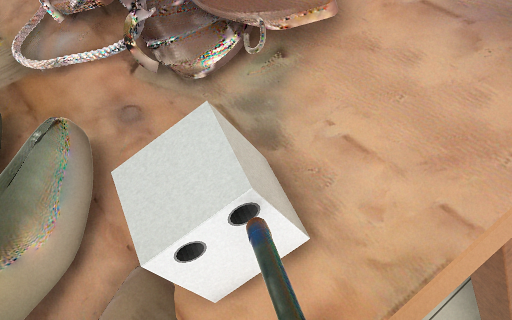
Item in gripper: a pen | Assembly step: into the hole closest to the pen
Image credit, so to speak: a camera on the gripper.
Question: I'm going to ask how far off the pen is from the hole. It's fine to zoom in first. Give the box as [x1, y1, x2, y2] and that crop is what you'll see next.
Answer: [190, 170, 320, 300]
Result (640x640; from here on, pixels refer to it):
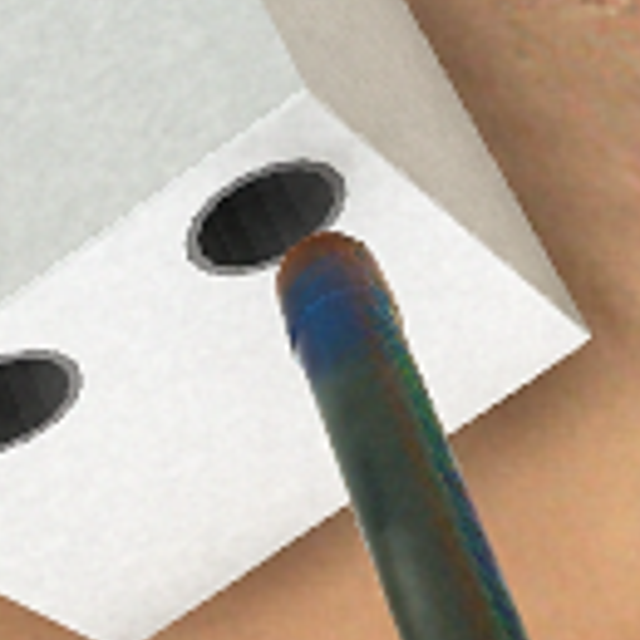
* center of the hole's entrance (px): (266, 219)
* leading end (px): (320, 263)
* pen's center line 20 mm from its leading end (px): (384, 427)
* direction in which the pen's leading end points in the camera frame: [-0.23, -0.50, 0.83]
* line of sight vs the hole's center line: 55.9°
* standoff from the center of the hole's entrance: 7.6 mm
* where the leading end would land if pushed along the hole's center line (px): (284, 191)

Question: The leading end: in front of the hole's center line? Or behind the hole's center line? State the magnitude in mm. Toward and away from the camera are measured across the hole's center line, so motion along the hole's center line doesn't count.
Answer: 2.3 mm in front

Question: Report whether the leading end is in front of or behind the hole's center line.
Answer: in front

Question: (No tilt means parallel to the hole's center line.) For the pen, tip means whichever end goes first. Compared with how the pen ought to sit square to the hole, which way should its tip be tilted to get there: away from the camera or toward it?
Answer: Toward it

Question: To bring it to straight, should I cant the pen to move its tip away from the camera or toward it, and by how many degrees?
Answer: Tip toward the camera, 17.9°
